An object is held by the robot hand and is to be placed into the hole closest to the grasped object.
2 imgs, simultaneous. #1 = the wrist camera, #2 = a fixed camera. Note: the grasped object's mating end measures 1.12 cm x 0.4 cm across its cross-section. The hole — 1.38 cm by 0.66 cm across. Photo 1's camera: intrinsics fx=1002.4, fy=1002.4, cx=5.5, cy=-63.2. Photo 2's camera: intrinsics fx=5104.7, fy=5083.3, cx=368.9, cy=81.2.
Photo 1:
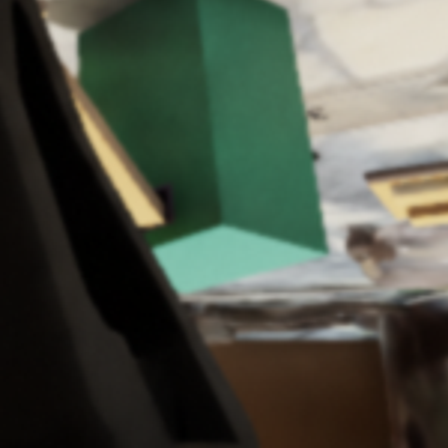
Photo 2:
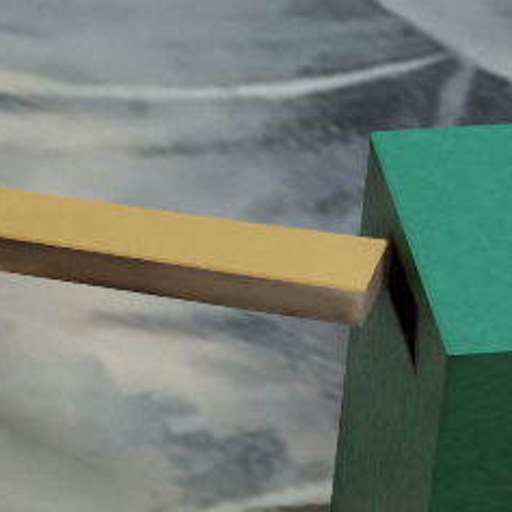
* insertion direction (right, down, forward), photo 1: [0.80, 0.33, 0.50]
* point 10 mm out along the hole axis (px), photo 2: (313, 308)
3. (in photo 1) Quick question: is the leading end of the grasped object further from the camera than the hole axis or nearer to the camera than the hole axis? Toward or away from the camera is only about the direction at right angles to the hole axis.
nearer
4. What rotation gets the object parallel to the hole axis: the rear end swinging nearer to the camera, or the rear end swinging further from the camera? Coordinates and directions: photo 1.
further
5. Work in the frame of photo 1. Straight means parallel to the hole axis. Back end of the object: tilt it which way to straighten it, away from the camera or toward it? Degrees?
Away from the camera, 23°
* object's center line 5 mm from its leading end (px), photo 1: (128, 207)
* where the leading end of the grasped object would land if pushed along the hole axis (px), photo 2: (403, 281)
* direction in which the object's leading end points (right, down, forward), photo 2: [0.96, 0.12, -0.26]
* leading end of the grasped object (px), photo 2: (375, 282)
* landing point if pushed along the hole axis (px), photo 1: (148, 221)
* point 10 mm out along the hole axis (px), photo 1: (106, 202)
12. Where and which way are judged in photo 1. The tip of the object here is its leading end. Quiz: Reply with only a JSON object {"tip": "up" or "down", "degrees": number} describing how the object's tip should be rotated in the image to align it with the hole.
{"tip": "up", "degrees": 18}
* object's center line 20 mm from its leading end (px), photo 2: (200, 258)
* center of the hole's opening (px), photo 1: (143, 212)
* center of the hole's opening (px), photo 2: (403, 302)
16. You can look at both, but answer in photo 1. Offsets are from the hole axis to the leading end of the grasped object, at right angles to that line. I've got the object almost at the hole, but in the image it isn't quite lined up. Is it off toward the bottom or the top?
bottom
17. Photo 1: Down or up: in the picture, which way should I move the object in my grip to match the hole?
up
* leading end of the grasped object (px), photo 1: (137, 218)
